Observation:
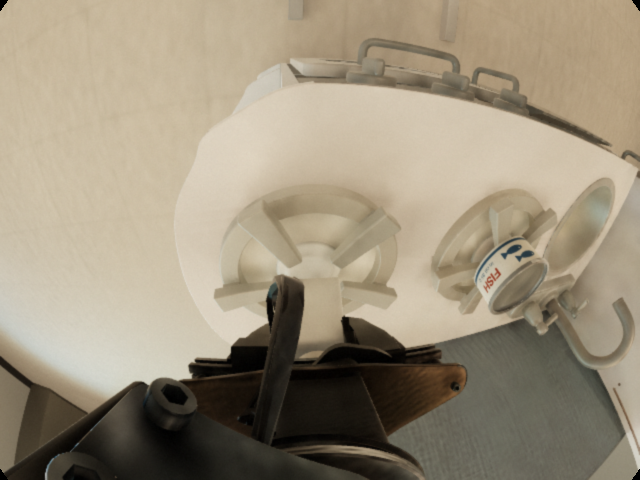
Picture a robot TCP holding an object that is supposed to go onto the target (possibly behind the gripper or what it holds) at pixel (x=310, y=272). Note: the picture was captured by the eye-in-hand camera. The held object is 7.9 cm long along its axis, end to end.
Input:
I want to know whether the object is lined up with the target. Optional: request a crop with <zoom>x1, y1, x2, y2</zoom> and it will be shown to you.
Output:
<zoom>220, 210, 400, 390</zoom>
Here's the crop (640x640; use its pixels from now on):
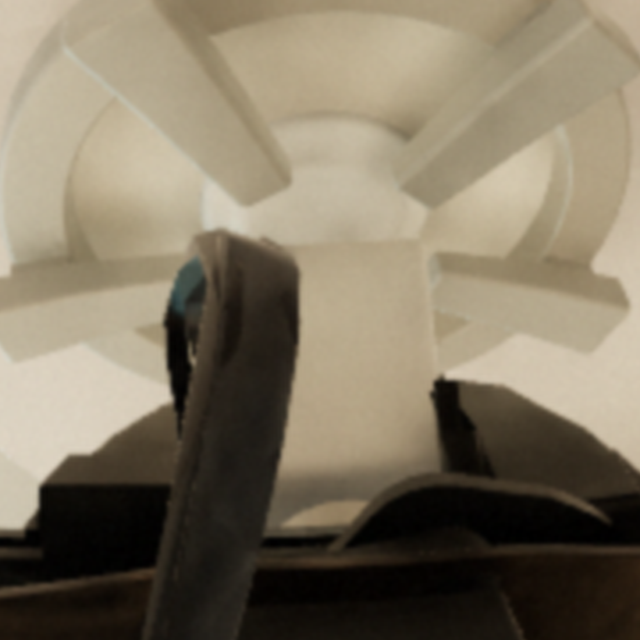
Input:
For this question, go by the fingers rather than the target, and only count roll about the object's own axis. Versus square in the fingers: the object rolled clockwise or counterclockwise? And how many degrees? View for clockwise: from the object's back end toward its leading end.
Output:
Clockwise, 2 degrees
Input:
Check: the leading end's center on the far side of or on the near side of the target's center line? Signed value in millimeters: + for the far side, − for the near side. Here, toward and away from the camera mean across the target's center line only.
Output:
+4.0
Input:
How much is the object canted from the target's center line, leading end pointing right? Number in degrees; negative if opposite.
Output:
+2
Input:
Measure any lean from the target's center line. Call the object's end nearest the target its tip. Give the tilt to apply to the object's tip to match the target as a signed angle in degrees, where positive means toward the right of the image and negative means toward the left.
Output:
-2°
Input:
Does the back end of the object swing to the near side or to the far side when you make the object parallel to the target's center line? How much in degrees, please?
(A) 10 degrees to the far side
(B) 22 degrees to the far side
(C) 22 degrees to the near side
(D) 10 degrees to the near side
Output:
B
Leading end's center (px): [327, 327]
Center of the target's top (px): [322, 222]
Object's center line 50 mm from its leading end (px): [342, 504]
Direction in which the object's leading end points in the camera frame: [-0.07, -0.31, 0.95]
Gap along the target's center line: 23.5 mm
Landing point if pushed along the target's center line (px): [314, 236]
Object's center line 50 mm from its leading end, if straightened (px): [365, 572]
